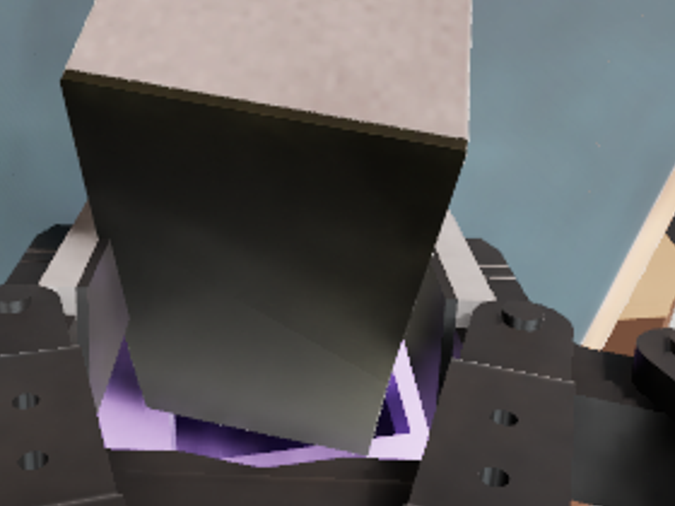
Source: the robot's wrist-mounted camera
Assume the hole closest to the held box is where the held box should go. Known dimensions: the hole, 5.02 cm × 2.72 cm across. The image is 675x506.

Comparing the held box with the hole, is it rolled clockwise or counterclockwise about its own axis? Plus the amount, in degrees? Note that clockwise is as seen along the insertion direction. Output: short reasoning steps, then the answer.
Across its leading end, its midline runs from (162, 354) to (376, 399)
Matched to the hole, that would run from (158, 389) to (375, 362)
So it's rolled about 20° clockwise
So: clockwise, 20°
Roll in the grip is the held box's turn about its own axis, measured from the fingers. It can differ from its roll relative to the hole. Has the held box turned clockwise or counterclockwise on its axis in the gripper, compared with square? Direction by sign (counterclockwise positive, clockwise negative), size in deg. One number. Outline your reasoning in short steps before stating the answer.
Across its leading end, its midline runs from (162, 354) to (376, 399)
Square in the fingers, that would run from (158, 372) to (377, 379)
So it's rolled about 10° clockwise
So: -10
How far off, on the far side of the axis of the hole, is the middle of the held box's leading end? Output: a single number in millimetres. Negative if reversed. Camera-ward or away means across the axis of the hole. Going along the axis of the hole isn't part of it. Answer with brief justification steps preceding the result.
Leading end at (267, 376), hole at (283, 386)
Gap along the axis ≈ 1.4 mm
Pushed straight in, it lands at (267, 378)
Its miss has a component of 7.7 px away from the camera
Scale that way ≈ 4.47 px/mm
Offset = 7.7 / 4.47 = 1.7 mm
So: 1.7
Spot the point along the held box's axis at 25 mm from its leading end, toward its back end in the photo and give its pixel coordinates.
(269, 328)
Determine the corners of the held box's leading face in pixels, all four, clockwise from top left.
(176, 303), (384, 345), (368, 457), (146, 408)
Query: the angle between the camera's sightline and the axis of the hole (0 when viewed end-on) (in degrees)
20°
